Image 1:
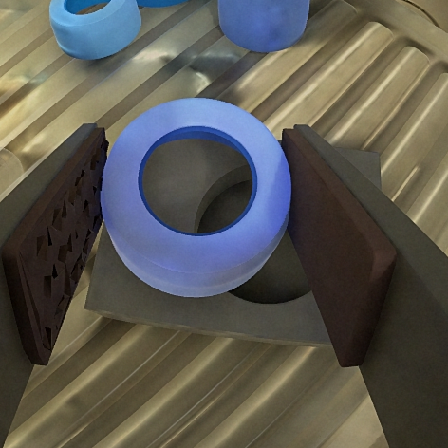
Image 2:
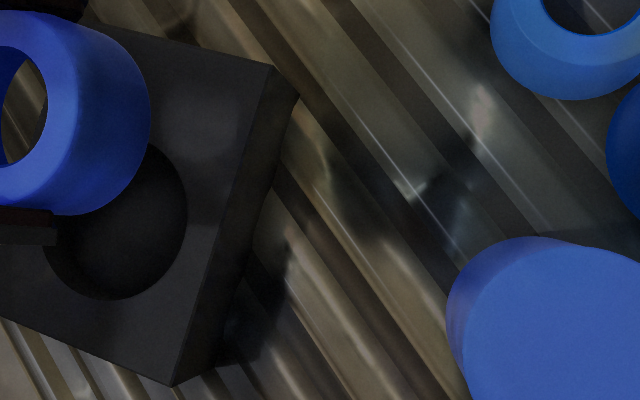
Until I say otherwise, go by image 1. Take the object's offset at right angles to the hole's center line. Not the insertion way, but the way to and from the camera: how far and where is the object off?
3 mm too close to the camera
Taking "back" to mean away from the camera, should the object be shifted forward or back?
back
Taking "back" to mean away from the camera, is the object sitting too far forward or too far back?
too far forward
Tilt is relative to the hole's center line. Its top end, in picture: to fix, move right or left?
left
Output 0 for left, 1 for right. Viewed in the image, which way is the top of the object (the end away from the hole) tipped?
1
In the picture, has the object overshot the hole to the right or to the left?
It has overshot to the left.
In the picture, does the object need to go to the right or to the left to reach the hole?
It needs to go to the right.
